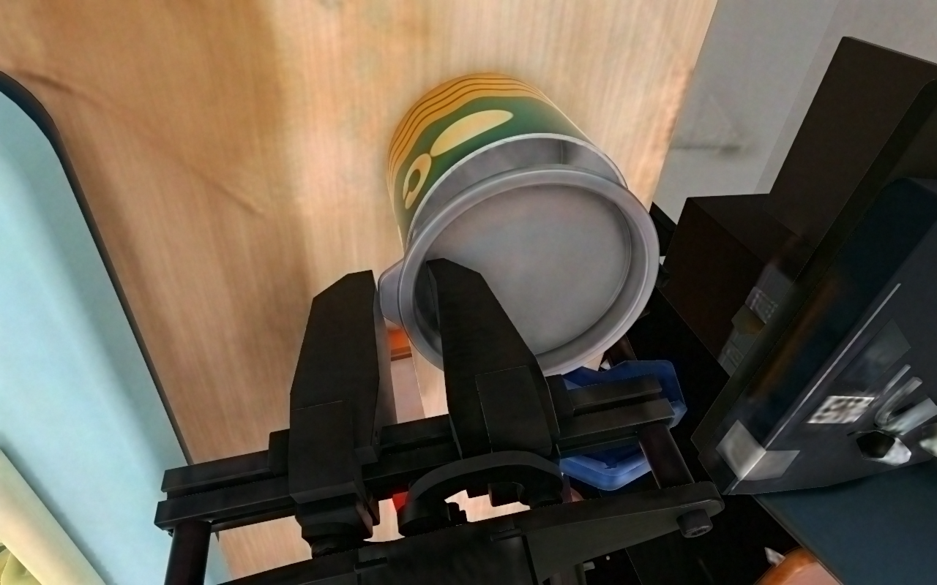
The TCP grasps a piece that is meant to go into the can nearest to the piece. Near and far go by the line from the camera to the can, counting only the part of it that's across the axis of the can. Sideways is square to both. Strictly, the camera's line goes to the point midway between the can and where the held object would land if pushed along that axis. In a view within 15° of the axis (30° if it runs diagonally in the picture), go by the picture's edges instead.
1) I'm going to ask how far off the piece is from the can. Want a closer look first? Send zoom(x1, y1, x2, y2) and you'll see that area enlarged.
zoom(300, 30, 680, 410)
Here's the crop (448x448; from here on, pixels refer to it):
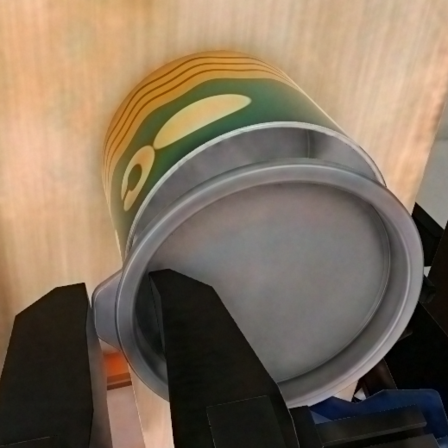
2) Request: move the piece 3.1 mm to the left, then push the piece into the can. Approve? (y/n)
No. That move goes the wrong way. Tilt the piece's back end 2 deg to the right and 3 deg away from the viewer, pivoting on its leading end. Move the piece 3.1 mm to the right. Then slide it straight in.
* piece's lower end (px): (263, 286)
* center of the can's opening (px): (261, 254)
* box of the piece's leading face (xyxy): [132, 165, 388, 382]
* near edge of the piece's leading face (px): (206, 183)
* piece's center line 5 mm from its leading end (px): (268, 299)
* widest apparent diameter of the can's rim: 268 px
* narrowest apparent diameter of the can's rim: 208 px
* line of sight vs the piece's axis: 38 deg
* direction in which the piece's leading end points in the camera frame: [-0.17, -0.60, 0.78]
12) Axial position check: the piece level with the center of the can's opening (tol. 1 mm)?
no
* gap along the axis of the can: 9.9 mm
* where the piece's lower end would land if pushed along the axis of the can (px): (250, 262)
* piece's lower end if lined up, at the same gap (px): (275, 278)
